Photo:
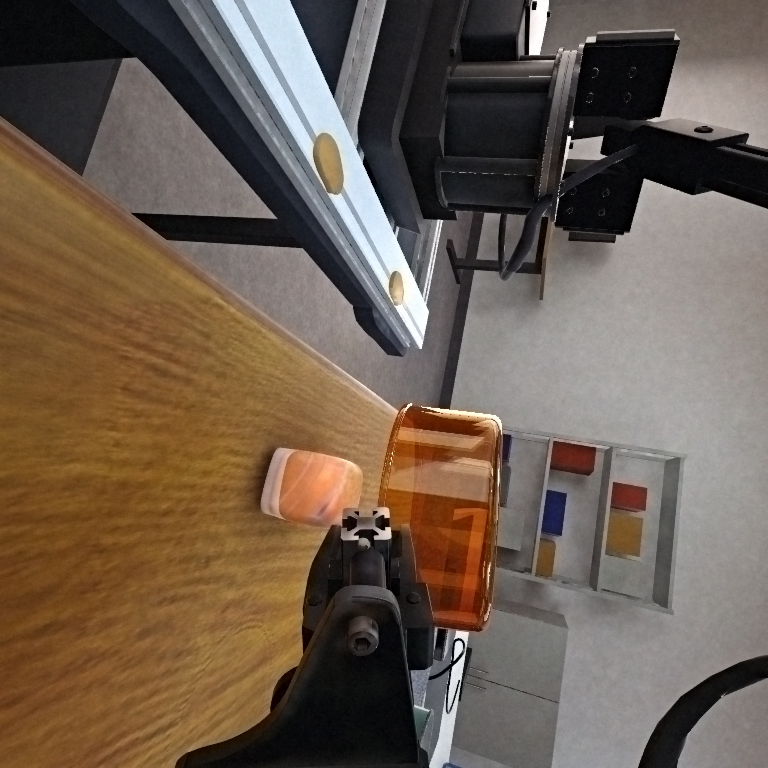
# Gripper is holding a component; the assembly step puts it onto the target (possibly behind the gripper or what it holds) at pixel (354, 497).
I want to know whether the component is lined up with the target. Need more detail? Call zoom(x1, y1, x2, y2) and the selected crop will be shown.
zoom(300, 378, 690, 768)
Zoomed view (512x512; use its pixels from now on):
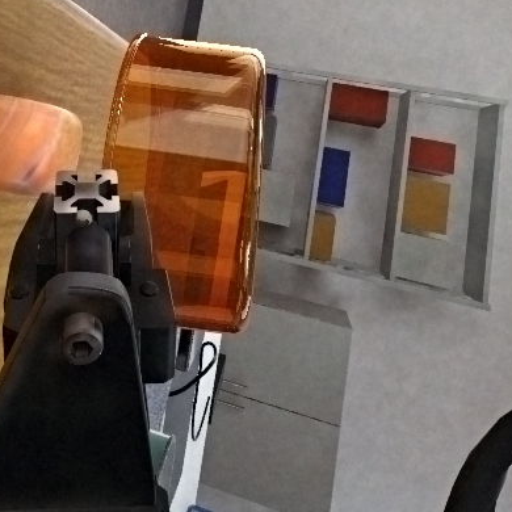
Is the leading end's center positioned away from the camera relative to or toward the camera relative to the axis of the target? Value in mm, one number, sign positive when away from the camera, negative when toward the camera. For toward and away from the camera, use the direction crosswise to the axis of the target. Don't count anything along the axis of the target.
-8.8
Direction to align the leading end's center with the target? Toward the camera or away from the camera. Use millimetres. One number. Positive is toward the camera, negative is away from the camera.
-8.8
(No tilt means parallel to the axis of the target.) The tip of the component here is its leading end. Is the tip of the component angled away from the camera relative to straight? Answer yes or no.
no
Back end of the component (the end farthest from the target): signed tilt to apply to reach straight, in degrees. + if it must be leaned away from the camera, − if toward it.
-4°
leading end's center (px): (128, 170)
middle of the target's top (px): (70, 156)
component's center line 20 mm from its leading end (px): (193, 178)
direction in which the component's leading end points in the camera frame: [-0.98, -0.07, 0.21]
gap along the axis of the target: 22.3 mm
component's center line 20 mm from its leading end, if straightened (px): (192, 184)
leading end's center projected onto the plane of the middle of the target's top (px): (62, 155)
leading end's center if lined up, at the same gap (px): (135, 170)
